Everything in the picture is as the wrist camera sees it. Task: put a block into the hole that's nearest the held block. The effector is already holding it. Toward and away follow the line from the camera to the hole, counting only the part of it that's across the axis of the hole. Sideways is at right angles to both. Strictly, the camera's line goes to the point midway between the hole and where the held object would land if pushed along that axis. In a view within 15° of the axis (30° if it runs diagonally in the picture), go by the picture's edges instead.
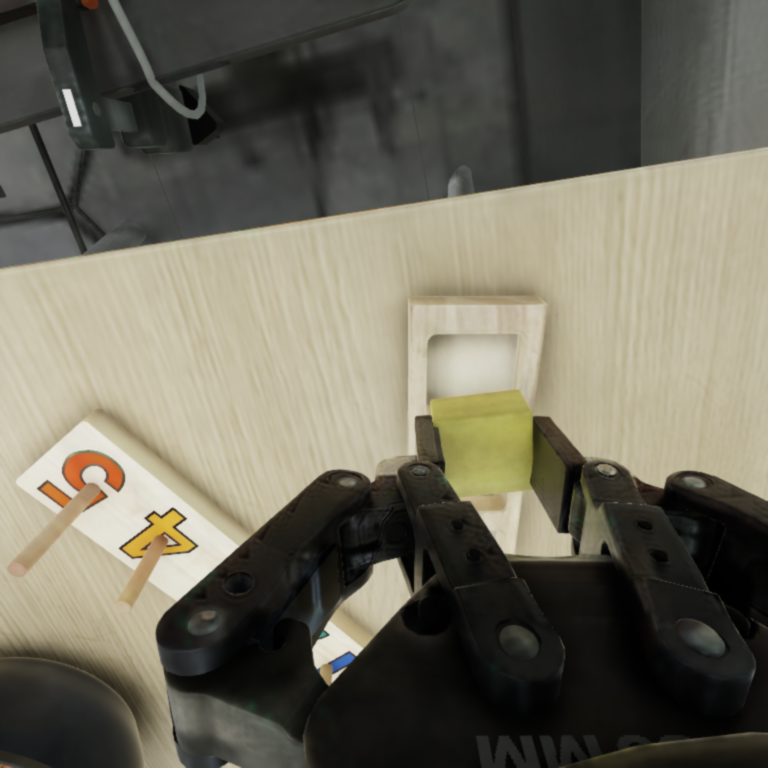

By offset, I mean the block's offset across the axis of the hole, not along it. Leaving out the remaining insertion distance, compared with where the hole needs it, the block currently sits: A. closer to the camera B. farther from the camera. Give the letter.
B

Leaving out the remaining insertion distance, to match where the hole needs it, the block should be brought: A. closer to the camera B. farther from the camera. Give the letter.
A

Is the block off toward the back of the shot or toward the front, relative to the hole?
Toward the back

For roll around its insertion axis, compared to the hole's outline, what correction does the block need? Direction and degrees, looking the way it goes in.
Clockwise 8°

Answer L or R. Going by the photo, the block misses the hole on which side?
L
